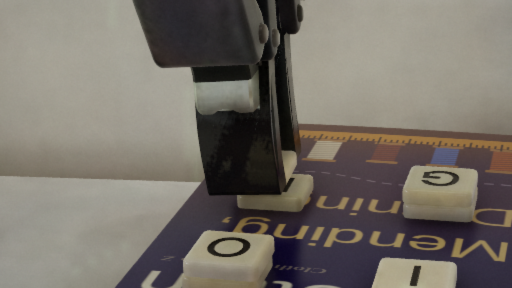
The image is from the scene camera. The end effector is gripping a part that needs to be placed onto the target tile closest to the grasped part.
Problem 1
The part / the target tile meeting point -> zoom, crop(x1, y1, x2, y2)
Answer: crop(160, 68, 380, 288)
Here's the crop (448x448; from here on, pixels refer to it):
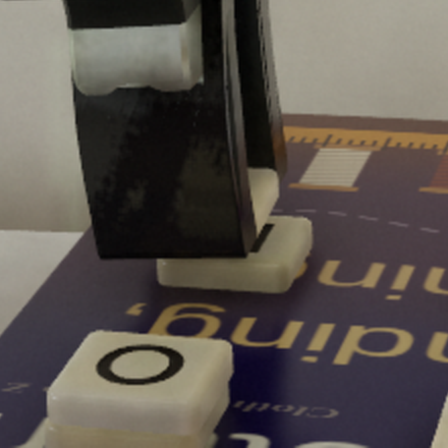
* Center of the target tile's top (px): (235, 236)
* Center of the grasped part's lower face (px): (203, 216)
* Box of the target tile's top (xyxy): [152, 208, 314, 266]
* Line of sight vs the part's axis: 69°
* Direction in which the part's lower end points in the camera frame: [0.05, 0.94, 0.34]
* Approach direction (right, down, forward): [0.04, 0.94, 0.34]
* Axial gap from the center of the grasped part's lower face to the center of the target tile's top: 0.0027 m
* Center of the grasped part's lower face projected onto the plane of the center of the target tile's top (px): (204, 233)
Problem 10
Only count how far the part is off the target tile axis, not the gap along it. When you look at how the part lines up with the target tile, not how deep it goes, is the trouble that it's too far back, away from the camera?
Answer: Yes
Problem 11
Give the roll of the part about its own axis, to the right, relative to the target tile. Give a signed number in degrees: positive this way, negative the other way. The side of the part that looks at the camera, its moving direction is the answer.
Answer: 2
